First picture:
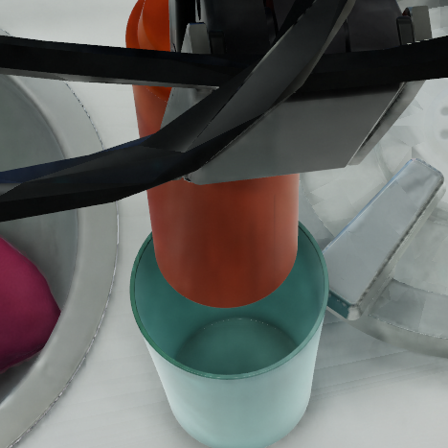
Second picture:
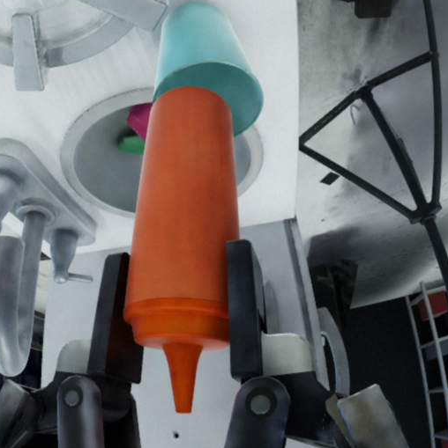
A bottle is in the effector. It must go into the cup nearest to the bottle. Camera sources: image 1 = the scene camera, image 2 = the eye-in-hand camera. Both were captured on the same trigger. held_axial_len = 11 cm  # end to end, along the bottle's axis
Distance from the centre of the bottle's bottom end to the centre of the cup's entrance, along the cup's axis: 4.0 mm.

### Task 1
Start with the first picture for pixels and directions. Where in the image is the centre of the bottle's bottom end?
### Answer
(226, 247)

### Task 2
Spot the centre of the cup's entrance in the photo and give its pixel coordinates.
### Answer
(229, 284)

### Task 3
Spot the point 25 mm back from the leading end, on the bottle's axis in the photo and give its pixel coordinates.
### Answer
(223, 191)

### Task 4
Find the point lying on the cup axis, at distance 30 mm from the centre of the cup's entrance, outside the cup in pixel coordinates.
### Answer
(223, 230)

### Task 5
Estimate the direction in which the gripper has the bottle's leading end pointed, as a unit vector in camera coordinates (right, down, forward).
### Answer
[0.03, 0.51, 0.86]

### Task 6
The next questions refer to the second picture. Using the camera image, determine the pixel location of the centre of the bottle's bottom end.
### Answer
(190, 116)

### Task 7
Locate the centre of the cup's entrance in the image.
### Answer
(208, 106)

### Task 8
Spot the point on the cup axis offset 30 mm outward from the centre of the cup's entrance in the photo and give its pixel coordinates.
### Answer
(216, 159)

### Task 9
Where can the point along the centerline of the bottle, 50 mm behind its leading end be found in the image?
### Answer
(186, 220)

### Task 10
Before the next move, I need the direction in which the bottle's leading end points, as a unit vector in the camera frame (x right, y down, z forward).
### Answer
[0.03, -0.86, 0.51]

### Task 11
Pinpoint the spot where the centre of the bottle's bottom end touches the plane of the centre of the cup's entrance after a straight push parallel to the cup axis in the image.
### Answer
(190, 110)

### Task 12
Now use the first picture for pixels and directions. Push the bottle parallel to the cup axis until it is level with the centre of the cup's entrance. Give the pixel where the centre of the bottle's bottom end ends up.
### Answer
(226, 254)

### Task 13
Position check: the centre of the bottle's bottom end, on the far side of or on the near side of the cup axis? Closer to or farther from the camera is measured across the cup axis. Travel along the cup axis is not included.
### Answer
far side

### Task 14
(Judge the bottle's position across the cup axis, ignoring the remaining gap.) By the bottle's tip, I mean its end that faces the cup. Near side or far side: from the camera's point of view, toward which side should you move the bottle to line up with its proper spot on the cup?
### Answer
Near side

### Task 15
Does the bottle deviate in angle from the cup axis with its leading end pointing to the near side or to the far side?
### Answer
near side
